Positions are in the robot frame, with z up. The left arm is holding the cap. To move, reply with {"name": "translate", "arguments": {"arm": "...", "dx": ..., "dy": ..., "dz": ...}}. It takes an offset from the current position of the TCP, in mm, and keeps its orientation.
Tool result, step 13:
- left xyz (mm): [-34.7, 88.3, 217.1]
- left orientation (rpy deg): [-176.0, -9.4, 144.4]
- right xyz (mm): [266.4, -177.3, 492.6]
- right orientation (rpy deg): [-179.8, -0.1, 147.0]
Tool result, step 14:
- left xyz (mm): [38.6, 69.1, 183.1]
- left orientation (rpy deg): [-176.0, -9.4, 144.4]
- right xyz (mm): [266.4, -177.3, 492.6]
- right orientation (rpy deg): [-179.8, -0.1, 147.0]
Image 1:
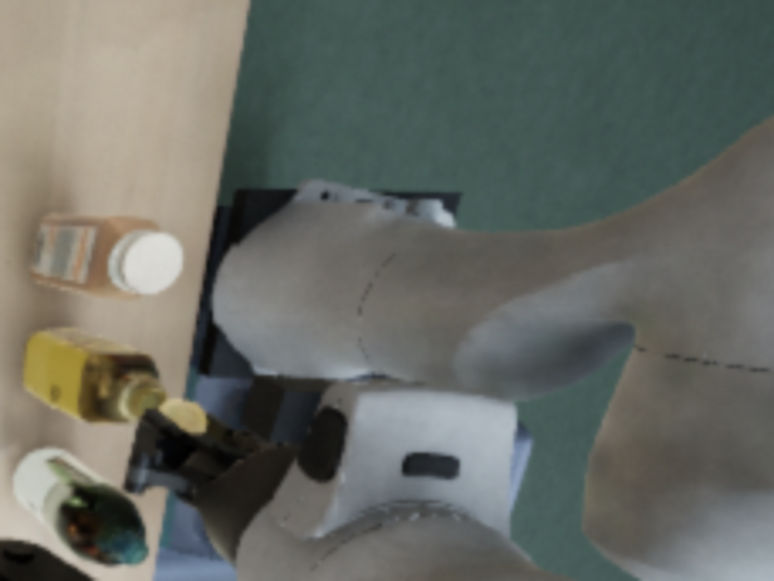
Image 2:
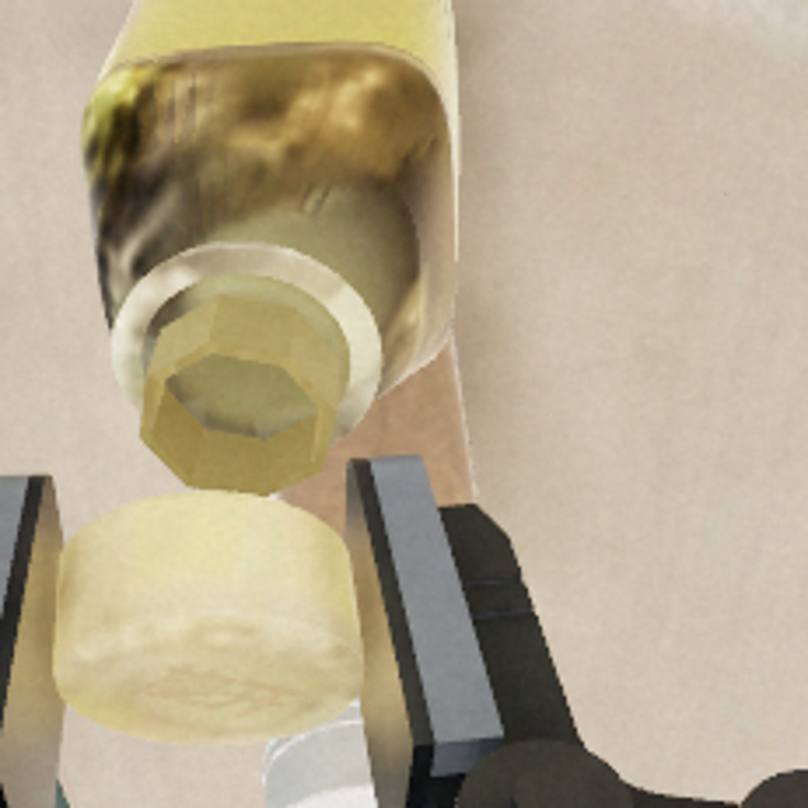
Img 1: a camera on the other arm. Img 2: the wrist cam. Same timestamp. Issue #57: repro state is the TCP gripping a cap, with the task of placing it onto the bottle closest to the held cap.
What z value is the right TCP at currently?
492.6
